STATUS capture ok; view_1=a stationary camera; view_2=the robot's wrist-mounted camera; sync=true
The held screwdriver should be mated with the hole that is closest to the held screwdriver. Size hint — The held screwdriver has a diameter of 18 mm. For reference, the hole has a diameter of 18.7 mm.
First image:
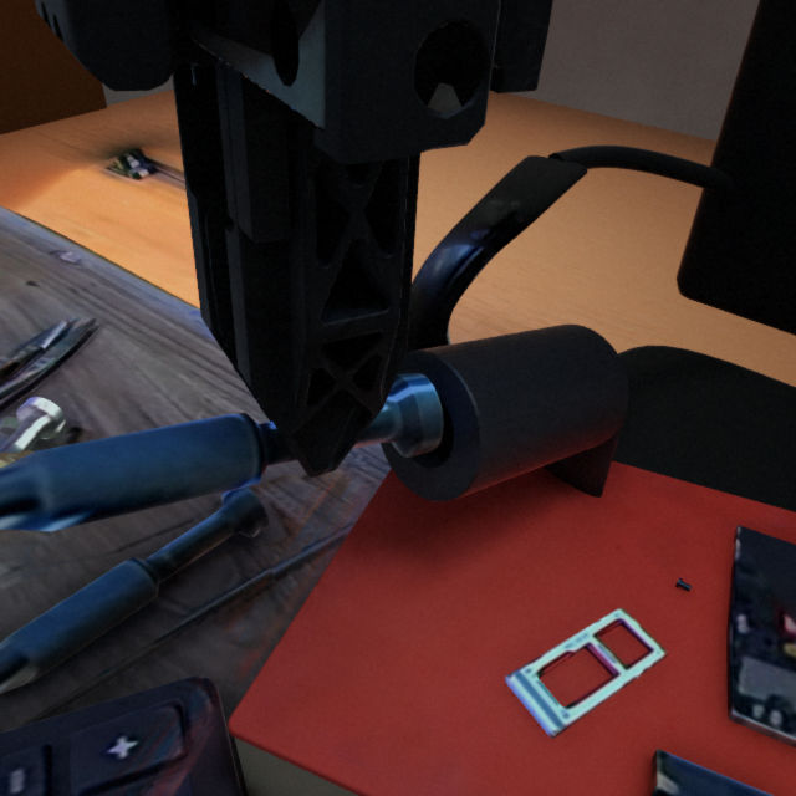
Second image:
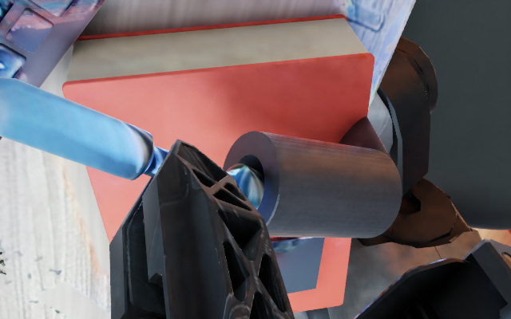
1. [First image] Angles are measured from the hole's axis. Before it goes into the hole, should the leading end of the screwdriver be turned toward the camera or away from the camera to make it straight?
away
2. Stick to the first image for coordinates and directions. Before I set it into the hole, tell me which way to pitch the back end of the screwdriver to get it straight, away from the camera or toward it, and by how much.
Toward the camera by 14.1°
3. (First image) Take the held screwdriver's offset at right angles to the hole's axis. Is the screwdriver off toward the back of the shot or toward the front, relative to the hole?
Toward the front
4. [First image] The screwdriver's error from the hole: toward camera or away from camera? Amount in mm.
Toward camera, 4.0 mm.
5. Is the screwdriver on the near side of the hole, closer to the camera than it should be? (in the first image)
Yes
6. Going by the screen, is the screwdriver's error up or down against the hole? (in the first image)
The error is up on the screen.
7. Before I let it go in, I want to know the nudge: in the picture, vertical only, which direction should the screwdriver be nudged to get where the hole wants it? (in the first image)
Down
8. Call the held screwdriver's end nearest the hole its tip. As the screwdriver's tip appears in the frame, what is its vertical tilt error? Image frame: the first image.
Tip tilted down
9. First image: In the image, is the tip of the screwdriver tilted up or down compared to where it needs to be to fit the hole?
down
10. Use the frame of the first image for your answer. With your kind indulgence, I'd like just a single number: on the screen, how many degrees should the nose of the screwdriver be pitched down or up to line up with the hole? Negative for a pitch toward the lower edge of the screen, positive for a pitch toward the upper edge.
+2.6°
